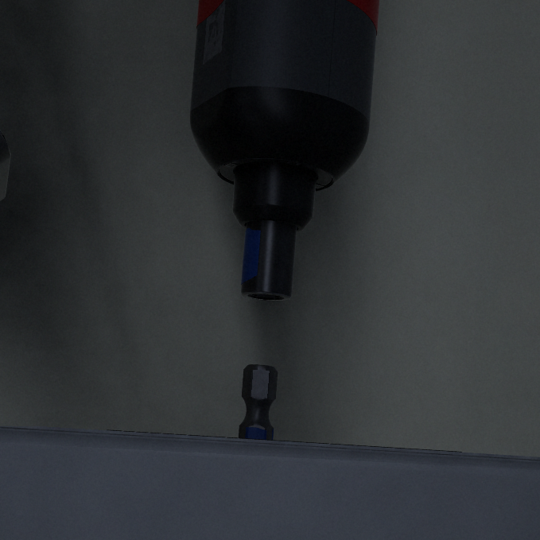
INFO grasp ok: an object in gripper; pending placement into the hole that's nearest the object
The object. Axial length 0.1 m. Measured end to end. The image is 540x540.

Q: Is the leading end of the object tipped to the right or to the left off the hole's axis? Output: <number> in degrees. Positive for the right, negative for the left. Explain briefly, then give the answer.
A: Leading end at (261, 365)
10 mm back along its center line: (257, 413)
If it were straight, that would be at (257, 413)
The difference has a component of 0.2 px to the right
At about 4.85 px/mm, that's 0.2 / 4.85 = 0.0 mm
Its tail end leans asin(0.0 / 10) = 0° that way
So: 0

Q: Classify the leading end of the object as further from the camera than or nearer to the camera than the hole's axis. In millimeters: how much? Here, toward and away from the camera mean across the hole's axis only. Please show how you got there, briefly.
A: Leading end at (261, 365), hole at (266, 297)
Gap along the axis ≈ 13.6 mm
Pushed straight in, it lands at (266, 300)
Its miss has a component of 3.2 px further from the camera
Scale that way ≈ 0.66 px/mm
Offset = 3.2 / 0.66 = 4.8 mm
So: Further, 4.8 mm
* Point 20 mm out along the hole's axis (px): (258, 395)
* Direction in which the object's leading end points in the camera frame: [0.08, -1.00, 0.03]
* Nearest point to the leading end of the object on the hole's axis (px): (260, 363)
